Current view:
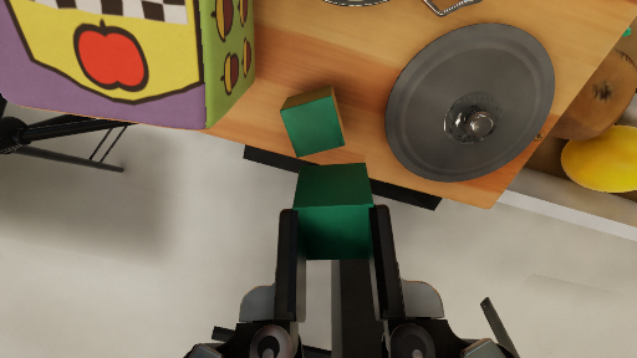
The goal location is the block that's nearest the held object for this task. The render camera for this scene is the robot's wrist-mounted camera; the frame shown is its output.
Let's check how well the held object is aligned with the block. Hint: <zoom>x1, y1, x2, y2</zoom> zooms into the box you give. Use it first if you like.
<zoom>170, 40, 430, 300</zoom>
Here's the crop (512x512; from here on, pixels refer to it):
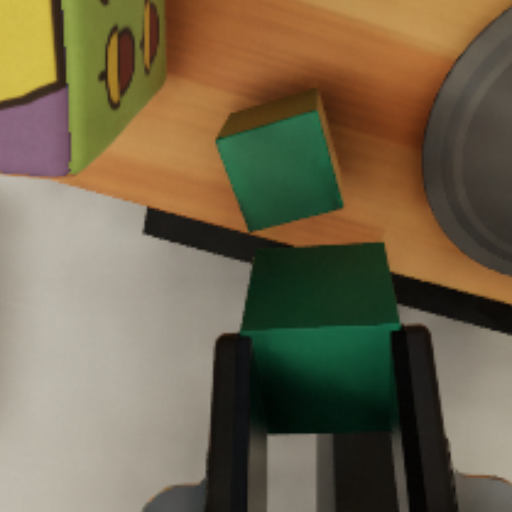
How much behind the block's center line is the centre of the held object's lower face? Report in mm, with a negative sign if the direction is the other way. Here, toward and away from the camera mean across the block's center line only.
16.8
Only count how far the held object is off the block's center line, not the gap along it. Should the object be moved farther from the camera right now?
No
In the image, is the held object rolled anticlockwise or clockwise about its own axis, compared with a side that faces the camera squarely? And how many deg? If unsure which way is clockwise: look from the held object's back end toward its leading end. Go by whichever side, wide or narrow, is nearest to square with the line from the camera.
anticlockwise, 2.9°
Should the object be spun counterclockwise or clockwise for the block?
Counterclockwise
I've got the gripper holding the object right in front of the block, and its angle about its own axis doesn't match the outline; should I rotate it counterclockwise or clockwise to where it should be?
Rotate it 11.9° counterclockwise.
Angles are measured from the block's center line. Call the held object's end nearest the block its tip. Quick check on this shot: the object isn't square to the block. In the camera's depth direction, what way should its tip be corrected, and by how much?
Away from the camera, 3.3°
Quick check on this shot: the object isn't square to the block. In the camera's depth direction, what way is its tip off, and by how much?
Toward the camera, 3.3°
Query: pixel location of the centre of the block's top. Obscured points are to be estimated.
[280, 175]
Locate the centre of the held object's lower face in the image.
[323, 296]
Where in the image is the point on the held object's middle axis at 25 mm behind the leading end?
[323, 368]
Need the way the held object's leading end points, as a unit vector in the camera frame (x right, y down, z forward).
[0.04, -0.55, 0.83]
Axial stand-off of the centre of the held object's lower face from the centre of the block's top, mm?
34.9 mm
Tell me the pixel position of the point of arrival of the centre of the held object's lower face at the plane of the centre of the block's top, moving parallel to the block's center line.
[322, 232]
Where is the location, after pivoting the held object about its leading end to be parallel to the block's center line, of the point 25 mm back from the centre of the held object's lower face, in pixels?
[323, 363]
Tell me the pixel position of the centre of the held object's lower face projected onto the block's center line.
[271, 229]
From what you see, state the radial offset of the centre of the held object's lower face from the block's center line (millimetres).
21.3 mm
